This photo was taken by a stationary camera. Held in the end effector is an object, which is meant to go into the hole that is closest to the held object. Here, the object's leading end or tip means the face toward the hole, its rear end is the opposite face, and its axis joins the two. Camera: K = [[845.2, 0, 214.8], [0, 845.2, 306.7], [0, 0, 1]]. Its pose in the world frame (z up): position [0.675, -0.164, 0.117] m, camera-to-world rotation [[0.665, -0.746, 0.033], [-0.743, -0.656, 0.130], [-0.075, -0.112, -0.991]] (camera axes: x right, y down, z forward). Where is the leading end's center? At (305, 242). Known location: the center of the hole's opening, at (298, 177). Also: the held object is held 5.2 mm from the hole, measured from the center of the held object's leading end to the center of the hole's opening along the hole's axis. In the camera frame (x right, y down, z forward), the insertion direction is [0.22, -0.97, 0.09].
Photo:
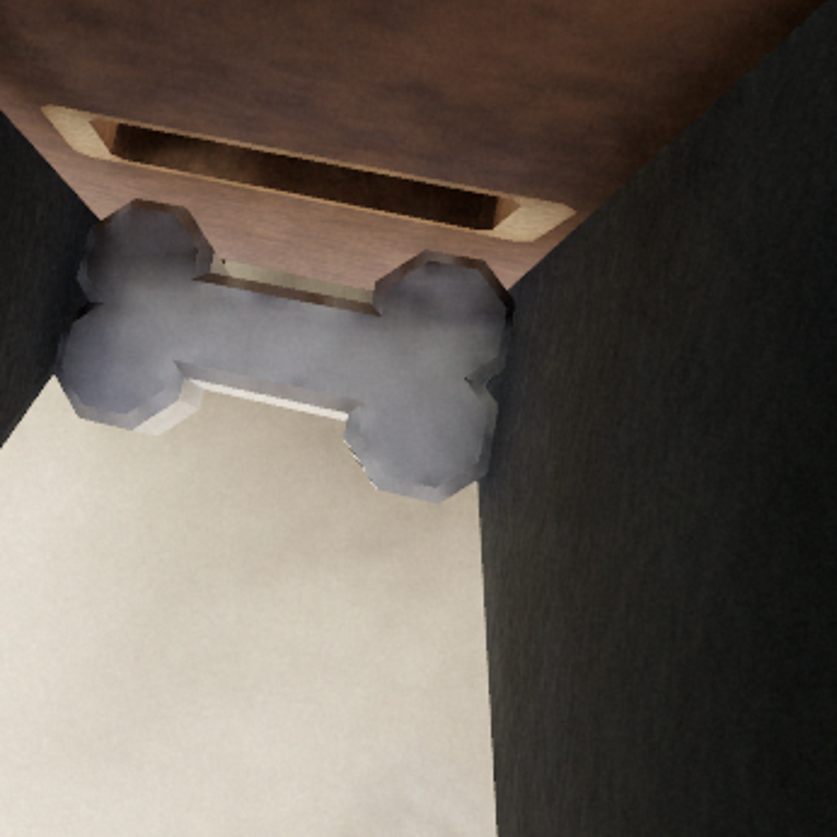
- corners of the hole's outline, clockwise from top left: (84, 116), (526, 202), (488, 232), (113, 157)
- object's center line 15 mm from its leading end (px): (263, 431)
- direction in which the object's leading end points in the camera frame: [0.23, -0.96, 0.16]
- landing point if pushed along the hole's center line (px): (319, 179)
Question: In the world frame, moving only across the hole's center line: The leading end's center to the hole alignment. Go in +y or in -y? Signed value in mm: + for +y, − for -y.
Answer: +1.5
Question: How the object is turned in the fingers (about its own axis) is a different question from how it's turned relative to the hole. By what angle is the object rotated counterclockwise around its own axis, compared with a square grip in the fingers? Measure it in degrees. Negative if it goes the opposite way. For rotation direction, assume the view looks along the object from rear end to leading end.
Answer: +2
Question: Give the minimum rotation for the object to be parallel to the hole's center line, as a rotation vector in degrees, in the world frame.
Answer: [2, -3, 0]
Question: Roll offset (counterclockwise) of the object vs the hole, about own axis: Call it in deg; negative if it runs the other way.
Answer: +6
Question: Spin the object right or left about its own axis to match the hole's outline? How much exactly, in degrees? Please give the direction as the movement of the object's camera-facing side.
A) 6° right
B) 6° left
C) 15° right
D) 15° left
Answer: A
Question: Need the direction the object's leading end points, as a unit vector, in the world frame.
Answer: [0.87, 0.48, -0.07]
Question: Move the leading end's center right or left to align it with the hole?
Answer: left
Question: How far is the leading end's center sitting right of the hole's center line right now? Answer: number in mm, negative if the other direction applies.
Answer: +1.7
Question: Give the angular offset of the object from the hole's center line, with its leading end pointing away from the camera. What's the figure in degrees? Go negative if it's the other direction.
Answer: +4
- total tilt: 4°
